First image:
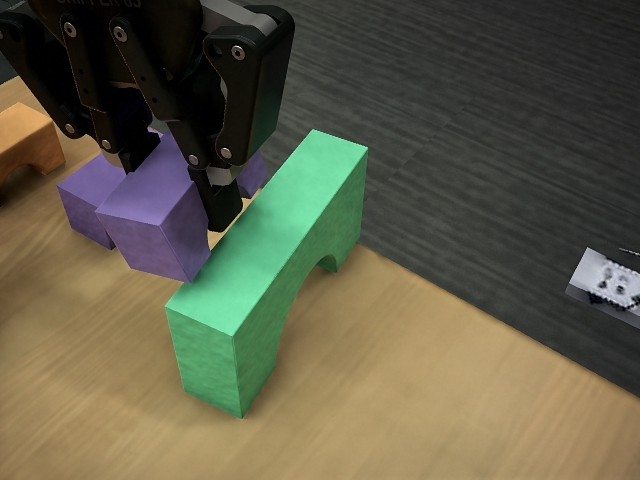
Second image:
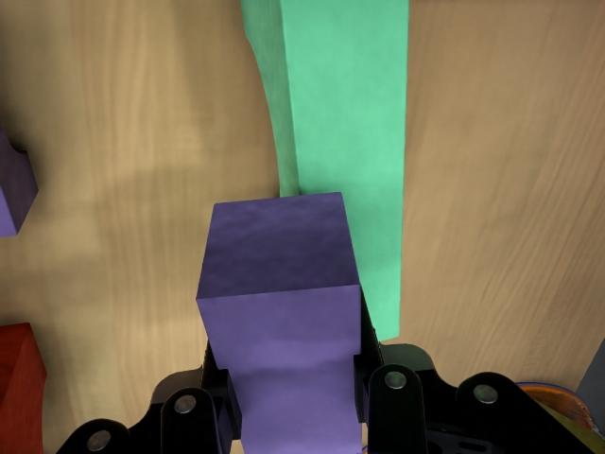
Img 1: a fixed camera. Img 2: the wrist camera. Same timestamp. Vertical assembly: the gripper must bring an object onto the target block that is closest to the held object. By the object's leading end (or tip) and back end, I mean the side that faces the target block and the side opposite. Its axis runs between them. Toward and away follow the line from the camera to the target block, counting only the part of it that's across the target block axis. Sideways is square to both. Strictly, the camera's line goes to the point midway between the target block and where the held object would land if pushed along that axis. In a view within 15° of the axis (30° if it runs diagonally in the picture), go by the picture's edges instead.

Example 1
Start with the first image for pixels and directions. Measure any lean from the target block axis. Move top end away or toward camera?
toward
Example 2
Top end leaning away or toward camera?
away
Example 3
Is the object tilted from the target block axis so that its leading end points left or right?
right
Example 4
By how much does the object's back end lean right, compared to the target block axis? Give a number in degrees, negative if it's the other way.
-14
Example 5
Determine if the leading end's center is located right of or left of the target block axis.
left
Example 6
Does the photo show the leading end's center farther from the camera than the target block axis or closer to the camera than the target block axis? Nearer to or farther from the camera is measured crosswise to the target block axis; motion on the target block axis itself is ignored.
closer
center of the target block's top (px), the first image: (278, 217)
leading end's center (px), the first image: (202, 219)
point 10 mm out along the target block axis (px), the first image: (277, 203)
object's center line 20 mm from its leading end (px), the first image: (187, 189)
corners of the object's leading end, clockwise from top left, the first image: (211, 165), (269, 174), (191, 283), (129, 268)
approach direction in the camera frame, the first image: [-0.02, 0.69, 0.73]
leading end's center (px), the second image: (290, 290)
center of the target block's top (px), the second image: (353, 187)
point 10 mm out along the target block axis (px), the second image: (365, 200)
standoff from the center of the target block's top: 10.2 mm
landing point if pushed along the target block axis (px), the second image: (283, 272)
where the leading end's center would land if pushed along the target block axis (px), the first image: (204, 234)
